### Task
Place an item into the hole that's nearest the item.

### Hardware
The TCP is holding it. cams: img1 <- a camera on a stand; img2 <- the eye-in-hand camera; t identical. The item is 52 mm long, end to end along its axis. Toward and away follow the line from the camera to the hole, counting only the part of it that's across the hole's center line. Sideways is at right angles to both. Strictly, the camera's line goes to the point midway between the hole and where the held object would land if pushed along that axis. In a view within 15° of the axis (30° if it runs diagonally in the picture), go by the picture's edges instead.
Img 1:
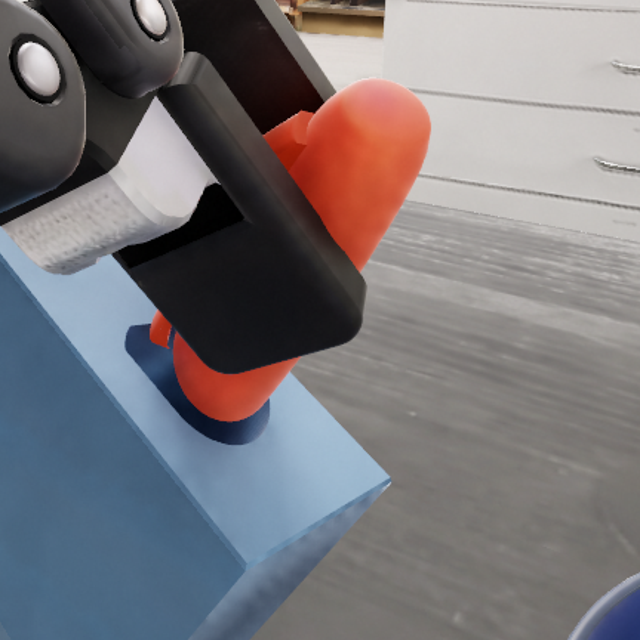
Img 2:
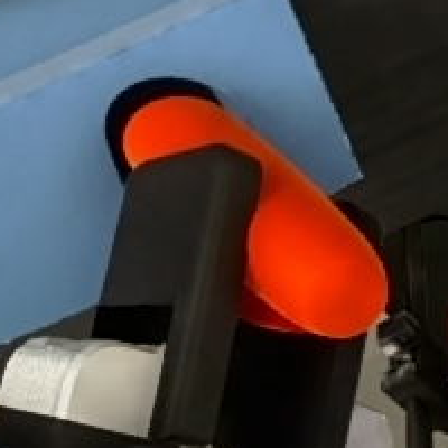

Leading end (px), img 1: (218, 355)
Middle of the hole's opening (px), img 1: (206, 374)
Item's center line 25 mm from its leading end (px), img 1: (286, 254)
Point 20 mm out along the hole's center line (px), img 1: (273, 277)
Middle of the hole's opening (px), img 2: (181, 145)
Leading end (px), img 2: (182, 148)
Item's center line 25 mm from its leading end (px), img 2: (250, 214)
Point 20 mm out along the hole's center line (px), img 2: (203, 167)
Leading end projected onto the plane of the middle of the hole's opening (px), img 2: (178, 144)
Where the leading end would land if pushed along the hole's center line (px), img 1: (206, 372)
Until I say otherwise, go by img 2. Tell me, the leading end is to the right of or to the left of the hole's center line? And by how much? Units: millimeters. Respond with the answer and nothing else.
0 mm
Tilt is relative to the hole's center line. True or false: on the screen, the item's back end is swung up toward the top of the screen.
False
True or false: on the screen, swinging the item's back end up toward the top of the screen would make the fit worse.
False
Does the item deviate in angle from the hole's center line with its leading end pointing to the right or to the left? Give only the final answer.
Left
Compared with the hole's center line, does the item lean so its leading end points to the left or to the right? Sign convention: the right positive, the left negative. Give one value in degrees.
-14
